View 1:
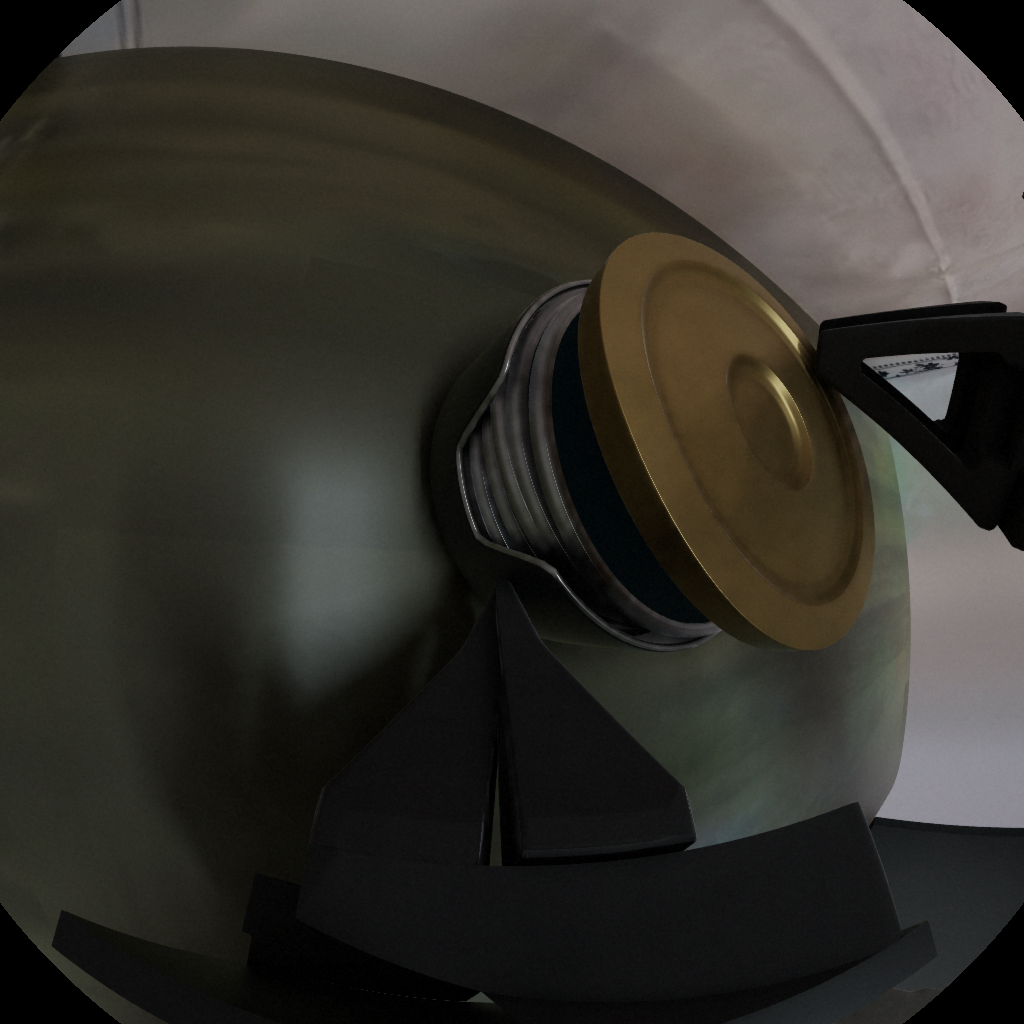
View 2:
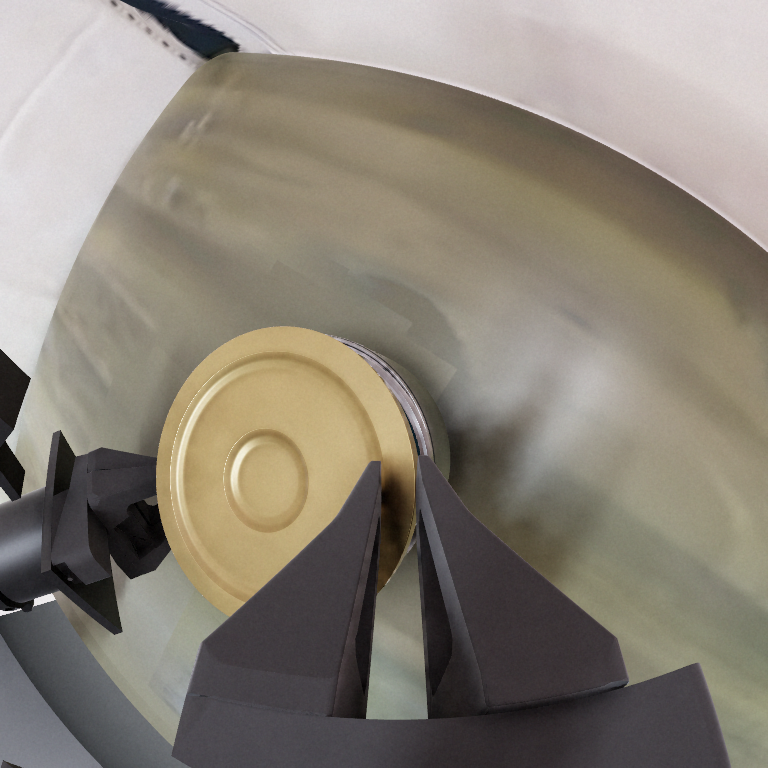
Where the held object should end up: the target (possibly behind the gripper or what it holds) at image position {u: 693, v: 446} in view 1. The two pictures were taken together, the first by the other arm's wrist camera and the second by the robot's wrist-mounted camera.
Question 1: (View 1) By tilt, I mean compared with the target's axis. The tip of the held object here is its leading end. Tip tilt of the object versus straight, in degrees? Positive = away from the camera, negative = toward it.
+3°

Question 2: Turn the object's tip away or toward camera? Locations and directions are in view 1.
toward

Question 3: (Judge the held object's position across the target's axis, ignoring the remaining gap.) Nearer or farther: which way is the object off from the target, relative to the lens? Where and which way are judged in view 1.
Nearer

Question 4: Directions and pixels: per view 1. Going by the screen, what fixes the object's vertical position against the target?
Bring it higher

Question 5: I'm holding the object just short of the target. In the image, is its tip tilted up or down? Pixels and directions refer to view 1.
Down
